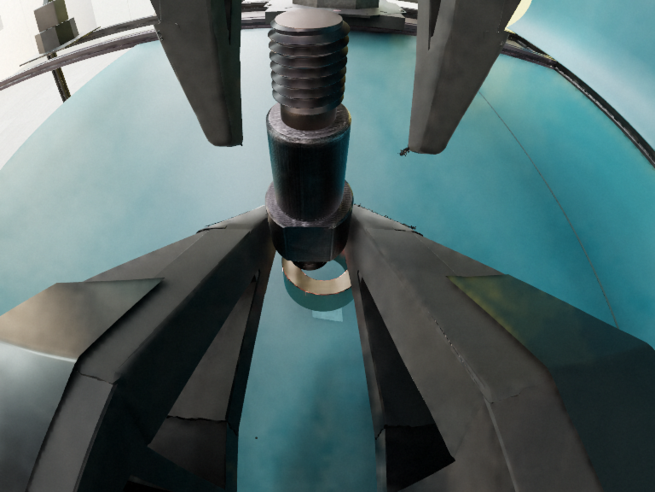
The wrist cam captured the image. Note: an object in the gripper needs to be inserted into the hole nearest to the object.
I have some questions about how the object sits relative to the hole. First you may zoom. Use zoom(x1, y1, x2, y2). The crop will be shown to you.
zoom(230, 110, 420, 300)
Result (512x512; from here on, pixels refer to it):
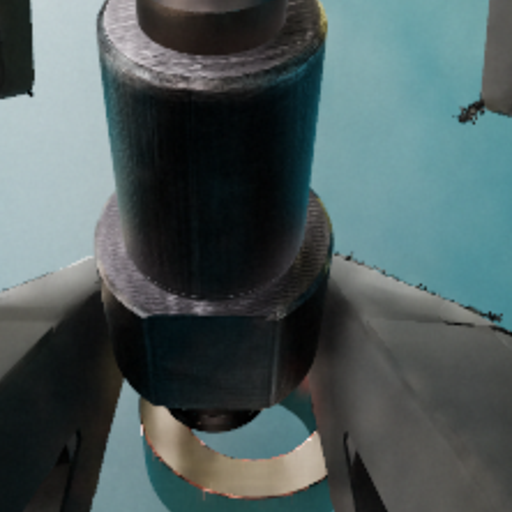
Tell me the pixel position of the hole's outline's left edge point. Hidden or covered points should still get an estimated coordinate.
(182, 399)
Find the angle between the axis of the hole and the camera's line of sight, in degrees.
36°
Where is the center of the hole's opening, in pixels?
(252, 400)
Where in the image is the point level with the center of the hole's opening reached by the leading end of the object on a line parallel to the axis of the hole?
(214, 401)
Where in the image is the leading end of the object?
(214, 390)
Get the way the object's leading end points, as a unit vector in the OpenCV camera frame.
[-0.04, 0.52, 0.85]
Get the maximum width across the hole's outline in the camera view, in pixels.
139 px
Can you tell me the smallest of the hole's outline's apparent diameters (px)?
112 px
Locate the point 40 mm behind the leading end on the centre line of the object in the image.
(209, 108)
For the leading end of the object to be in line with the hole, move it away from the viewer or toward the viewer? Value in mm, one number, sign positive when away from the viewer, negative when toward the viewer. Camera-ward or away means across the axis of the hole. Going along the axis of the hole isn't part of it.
0.1
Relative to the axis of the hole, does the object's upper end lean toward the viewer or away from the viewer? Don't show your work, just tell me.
Toward
